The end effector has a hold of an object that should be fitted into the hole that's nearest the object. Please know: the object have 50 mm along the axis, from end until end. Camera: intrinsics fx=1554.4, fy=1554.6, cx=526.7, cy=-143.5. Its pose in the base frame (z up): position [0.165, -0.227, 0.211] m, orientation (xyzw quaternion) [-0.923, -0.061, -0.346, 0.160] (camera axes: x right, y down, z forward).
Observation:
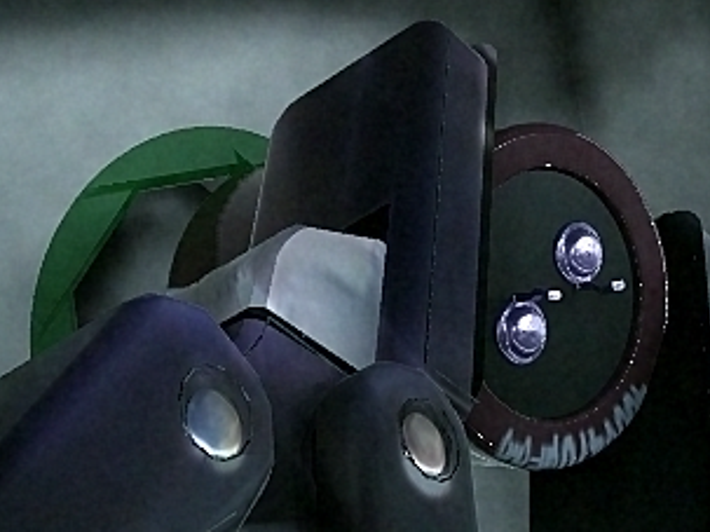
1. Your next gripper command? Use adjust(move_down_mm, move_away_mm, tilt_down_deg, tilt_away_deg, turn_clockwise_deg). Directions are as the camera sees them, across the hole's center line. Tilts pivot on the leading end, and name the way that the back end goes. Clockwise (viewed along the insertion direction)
adjust(2.0, -4.9, -2, 1, 0)

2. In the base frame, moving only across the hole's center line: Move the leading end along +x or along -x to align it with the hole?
-x

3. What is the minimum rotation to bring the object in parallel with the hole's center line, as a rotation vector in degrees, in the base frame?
[-2, 1, 0]

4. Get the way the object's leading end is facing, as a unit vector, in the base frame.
[0.01, 0.04, -1.00]

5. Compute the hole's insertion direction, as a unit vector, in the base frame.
[0.00, 0.00, -1.00]

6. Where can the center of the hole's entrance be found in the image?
(216, 321)

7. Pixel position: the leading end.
(283, 297)

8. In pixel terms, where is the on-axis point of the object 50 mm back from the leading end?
(583, 290)

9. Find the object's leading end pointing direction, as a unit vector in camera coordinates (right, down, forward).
[-0.65, 0.22, 0.73]

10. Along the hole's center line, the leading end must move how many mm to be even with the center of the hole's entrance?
6.4 mm

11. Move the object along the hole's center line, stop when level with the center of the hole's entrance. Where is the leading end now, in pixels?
(252, 300)
